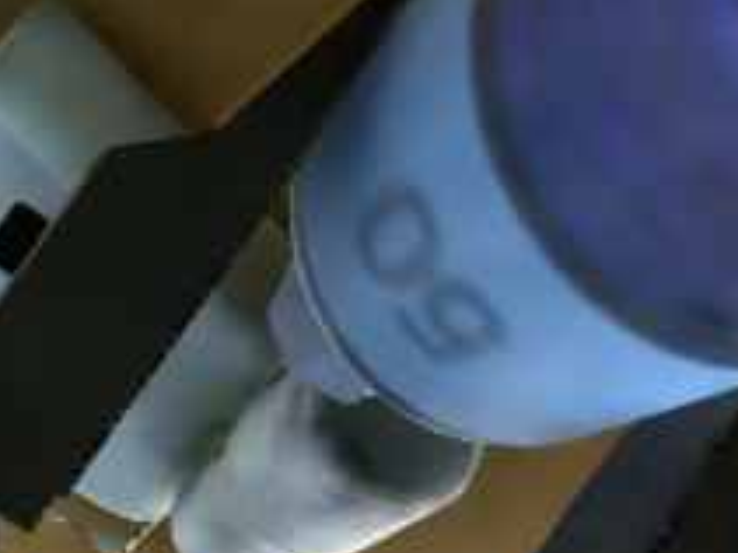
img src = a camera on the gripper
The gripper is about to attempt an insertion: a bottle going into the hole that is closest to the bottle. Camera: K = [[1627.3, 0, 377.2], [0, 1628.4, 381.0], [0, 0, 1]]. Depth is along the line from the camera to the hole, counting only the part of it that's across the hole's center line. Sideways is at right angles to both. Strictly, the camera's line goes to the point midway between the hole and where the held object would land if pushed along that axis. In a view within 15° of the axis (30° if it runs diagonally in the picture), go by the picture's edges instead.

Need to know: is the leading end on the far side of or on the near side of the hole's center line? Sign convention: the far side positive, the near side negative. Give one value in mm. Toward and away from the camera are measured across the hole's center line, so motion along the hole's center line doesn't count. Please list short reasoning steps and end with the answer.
Leading end at (345, 323), hole at (403, 412)
Gap along the axis ≈ 4.9 mm
Pushed straight in, it lands at (324, 339)
Its miss has a component of 21.6 px to the near side
Scale that way ≈ 7.45 px/mm
Offset = 21.6 / 7.45 = 2.9 mm
Final answer: -2.9
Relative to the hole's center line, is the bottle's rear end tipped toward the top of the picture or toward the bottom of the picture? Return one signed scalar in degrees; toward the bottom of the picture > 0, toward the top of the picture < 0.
+4
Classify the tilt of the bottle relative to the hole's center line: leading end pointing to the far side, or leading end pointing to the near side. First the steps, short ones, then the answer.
Leading end at (345, 323)
50 mm back along its center line: (581, 180)
If it were straight, that would be at (629, 99)
The difference has a component of 77.8 px to the near side
At about 8.68 px/mm, that's 77.8 / 8.68 = 9.0 mm
Its rear end leans asin(9.0 / 50) = 10° that way, so its leading end points to the far side
Final answer: far side
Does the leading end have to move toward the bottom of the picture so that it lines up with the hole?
yes
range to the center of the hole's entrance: 17.9 cm
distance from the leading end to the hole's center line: 11.8 mm
